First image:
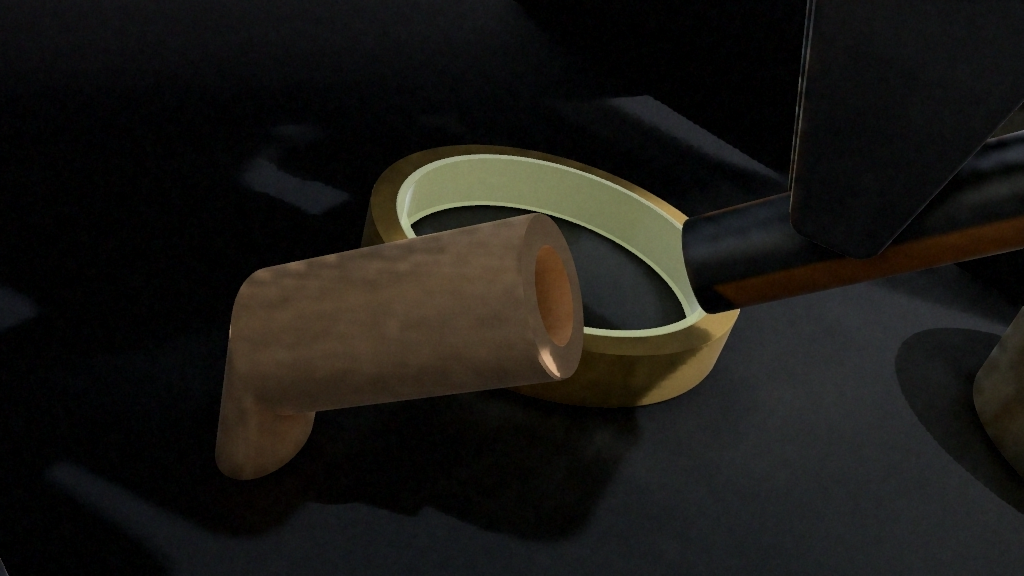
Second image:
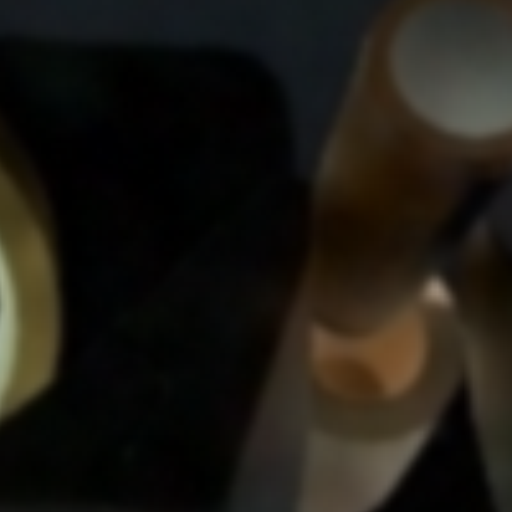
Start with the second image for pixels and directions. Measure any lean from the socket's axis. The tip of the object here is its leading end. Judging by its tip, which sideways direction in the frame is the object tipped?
Left

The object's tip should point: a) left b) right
b

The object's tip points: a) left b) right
a

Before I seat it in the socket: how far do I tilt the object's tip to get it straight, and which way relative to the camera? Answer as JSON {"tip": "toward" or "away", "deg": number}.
{"tip": "toward", "deg": 3}

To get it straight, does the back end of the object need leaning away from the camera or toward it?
Away from the camera

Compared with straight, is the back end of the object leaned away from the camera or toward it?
Toward the camera

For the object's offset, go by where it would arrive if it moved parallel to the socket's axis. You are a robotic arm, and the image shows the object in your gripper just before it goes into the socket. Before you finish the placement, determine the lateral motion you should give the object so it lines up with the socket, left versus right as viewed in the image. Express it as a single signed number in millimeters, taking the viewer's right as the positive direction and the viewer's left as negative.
+3.7 mm

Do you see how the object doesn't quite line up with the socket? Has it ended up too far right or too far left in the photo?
It's ended up too far left.
